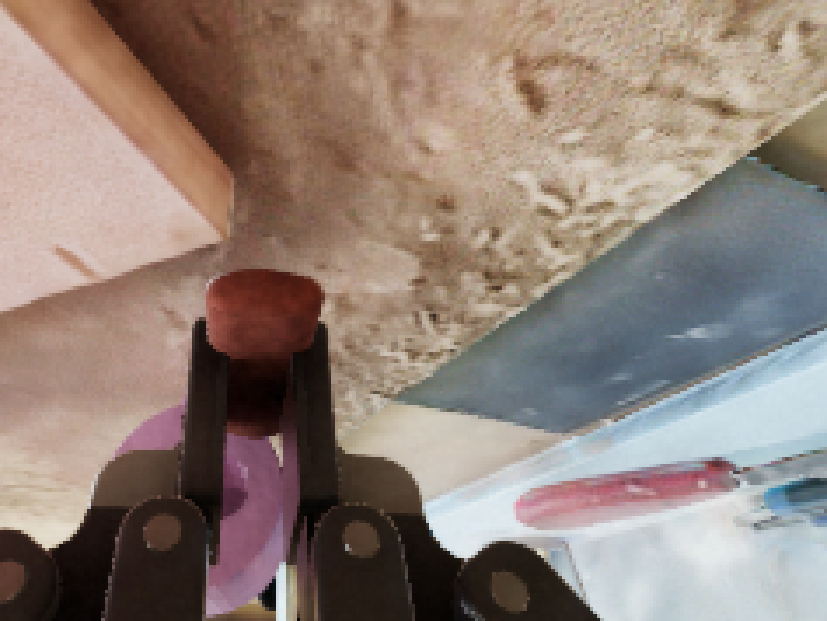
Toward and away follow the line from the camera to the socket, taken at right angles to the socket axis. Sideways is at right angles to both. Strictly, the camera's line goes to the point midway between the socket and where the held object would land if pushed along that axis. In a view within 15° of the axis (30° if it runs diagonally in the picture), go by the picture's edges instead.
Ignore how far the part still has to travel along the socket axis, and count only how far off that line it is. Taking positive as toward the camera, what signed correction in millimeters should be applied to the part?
+7 mm
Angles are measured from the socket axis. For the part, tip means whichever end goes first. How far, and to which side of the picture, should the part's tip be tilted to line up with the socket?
10.4° to the right
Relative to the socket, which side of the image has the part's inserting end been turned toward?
Left
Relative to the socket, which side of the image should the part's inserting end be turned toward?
Right
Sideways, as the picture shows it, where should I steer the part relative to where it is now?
Further left
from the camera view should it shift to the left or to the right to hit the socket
to the left
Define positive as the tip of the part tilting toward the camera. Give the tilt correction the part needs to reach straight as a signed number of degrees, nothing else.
-4.3
